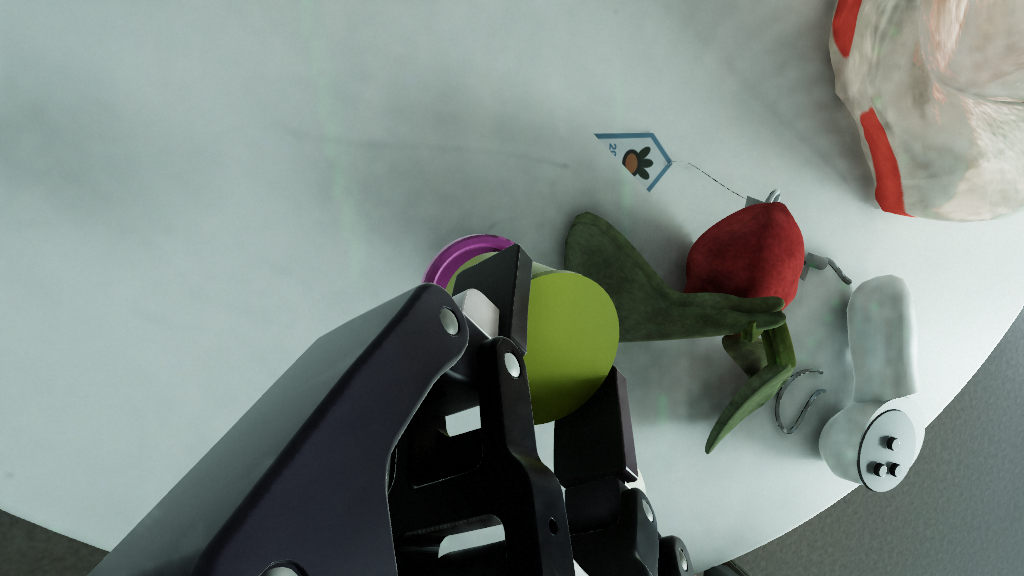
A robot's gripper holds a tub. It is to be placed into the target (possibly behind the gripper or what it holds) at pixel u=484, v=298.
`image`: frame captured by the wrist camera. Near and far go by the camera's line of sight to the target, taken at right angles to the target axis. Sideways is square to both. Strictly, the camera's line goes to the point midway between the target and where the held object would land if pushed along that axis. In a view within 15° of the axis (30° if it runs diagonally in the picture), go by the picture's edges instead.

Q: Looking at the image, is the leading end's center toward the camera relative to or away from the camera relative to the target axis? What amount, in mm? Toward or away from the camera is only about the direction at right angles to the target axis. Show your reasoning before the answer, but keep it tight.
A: Leading end at [489, 300], target at [484, 298]
Gap along the axis ≈ 12.3 mm
Pushed straight in, it lands at [478, 294]
Its miss has a component of 7.2 px toward the camera
Scale that way ≈ 2.38 px/mm
Offset = 7.2 / 2.38 = 3.0 mm
Answer: toward, 3.0 mm

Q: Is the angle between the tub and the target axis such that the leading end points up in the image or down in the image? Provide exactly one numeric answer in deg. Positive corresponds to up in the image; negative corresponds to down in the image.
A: 6

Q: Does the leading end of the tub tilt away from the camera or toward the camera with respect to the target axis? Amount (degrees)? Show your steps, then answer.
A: Leading end at [489, 300]
30 mm back along its center line: [525, 330]
If it were straight, that would be at [522, 316]
The difference has a component of 9.3 px away from the camera
At about 2.82 px/mm, that's 9.3 / 2.82 = 3.3 mm
Its tail end leans asin(3.3 / 30) = 6° that way, so its leading end points toward the camera
Answer: toward, 6°

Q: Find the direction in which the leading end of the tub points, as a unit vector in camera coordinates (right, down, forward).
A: [-0.41, -0.30, 0.86]
